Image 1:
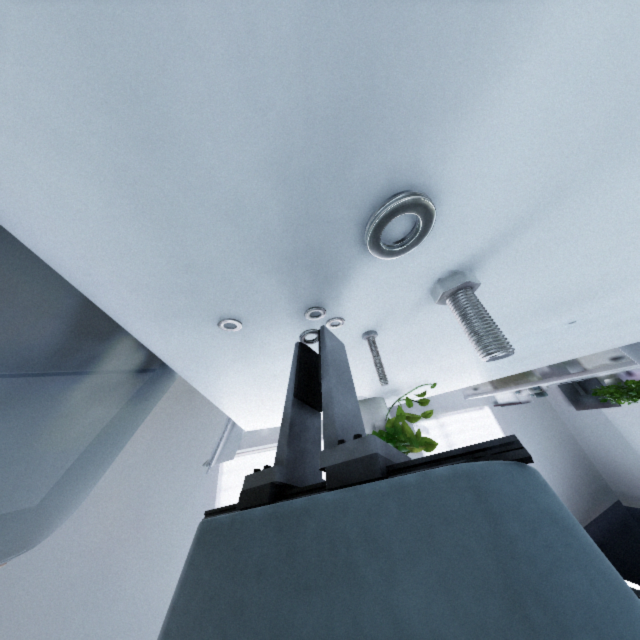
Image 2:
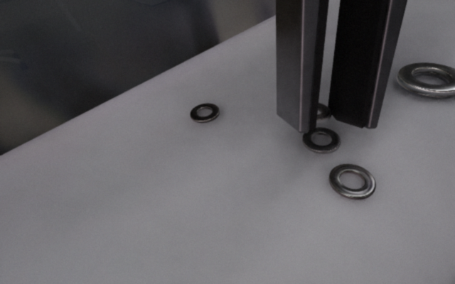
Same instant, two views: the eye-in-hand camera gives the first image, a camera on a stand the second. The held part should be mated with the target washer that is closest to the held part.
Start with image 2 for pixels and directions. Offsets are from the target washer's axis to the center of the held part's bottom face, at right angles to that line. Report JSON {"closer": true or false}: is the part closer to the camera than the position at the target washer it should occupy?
{"closer": true}
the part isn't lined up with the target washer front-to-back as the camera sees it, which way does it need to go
back, away from the camera
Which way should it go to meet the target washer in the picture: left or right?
Right
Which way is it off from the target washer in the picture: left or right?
Left
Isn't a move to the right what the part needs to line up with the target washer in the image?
Yes
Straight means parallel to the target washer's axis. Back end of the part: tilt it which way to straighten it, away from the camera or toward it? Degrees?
Toward the camera, 9.5°
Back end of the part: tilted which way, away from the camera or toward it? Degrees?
Away from the camera, 9.5°
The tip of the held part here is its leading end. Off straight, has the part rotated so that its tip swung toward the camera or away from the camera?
Toward the camera
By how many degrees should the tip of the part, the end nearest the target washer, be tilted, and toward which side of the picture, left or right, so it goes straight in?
4.3° to the right
